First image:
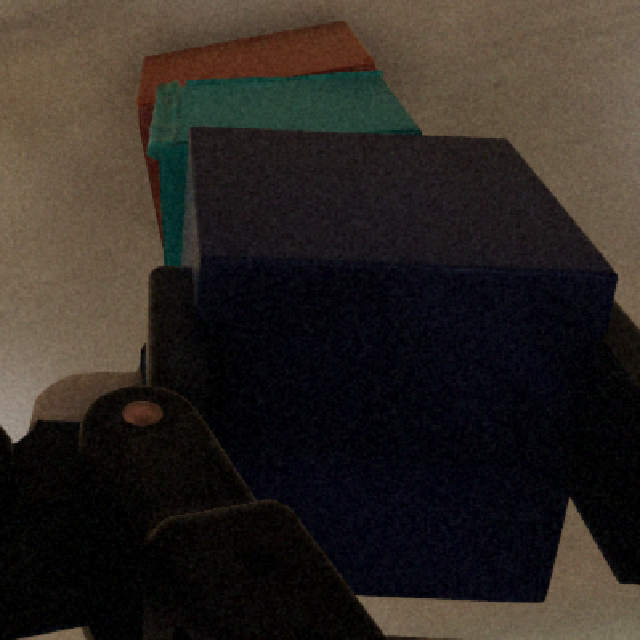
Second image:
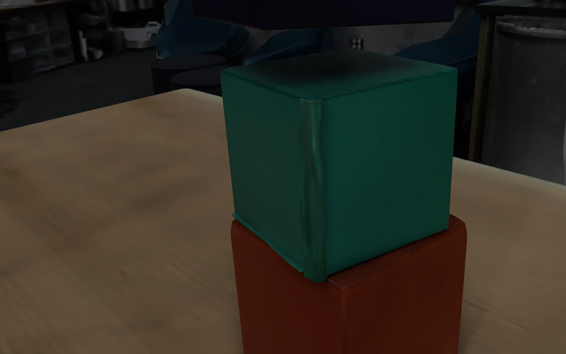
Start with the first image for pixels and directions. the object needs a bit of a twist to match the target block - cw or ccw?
ccw
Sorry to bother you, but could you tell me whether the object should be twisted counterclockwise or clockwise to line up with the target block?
Counterclockwise
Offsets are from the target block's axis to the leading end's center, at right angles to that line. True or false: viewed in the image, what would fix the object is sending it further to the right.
False
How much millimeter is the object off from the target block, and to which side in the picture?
6.8 mm to the right
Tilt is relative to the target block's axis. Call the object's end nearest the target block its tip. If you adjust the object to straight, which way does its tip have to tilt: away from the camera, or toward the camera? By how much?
Away from the camera, 4 degrees
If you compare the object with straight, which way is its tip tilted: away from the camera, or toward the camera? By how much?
Toward the camera, 4 degrees
